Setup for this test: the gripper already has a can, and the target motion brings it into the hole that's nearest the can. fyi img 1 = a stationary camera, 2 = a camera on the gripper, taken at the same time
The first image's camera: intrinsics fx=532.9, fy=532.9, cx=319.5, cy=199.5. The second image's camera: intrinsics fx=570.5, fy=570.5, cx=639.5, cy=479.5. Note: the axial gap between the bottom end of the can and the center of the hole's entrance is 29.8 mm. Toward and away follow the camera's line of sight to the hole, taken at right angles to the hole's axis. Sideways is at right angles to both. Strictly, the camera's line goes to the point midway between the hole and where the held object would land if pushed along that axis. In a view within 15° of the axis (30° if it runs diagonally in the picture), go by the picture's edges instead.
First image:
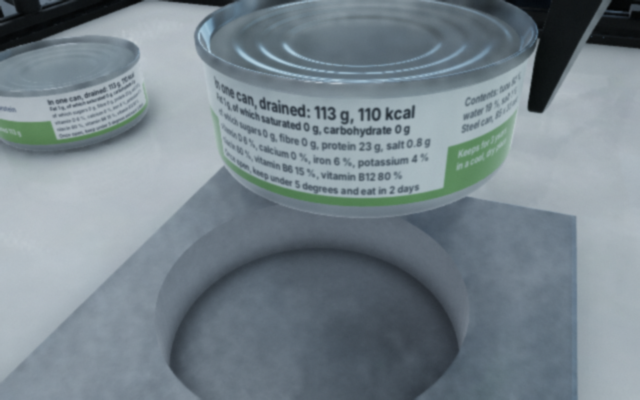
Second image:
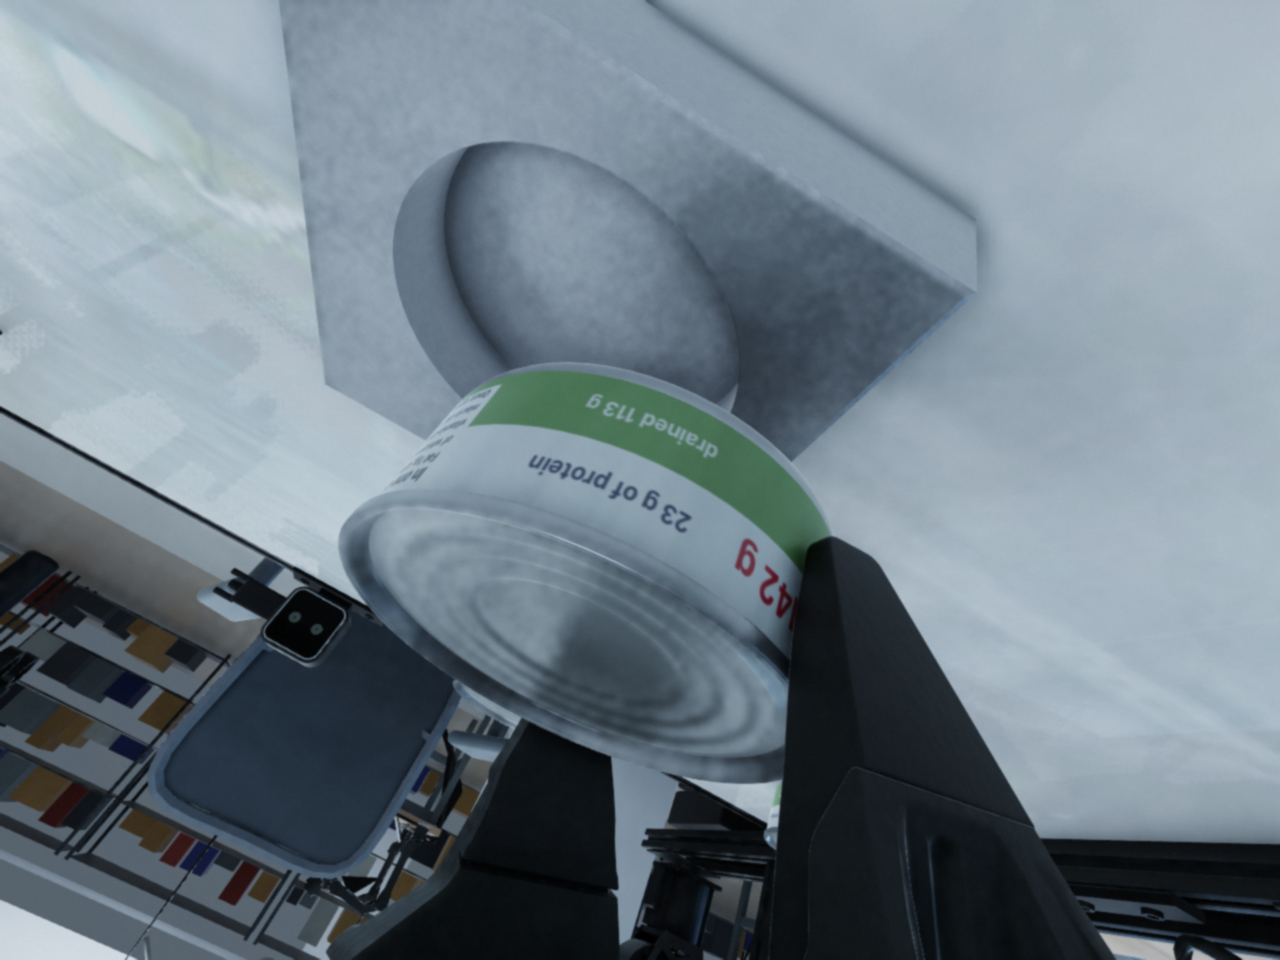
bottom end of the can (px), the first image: (360, 140)
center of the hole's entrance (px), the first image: (311, 288)
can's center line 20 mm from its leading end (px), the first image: (361, 75)
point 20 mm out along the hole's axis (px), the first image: (308, 231)
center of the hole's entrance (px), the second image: (558, 345)
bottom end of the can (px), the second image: (633, 519)
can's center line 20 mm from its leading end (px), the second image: (596, 598)
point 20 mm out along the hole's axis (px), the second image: (516, 398)
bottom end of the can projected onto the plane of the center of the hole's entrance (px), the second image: (678, 426)
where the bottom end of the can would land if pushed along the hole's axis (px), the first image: (359, 221)
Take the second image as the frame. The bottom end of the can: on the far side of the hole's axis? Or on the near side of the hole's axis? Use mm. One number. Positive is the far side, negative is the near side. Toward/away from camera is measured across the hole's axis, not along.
1.6
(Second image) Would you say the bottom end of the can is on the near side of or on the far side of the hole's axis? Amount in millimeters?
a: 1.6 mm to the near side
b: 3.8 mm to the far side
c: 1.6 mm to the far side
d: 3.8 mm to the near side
c
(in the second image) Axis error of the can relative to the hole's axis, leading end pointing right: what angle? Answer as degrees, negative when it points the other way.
0
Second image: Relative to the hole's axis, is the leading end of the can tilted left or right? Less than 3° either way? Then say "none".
none
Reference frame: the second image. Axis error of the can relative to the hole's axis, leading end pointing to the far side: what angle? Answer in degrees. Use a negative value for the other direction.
0
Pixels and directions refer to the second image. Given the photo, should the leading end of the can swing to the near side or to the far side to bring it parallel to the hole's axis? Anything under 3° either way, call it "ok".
ok
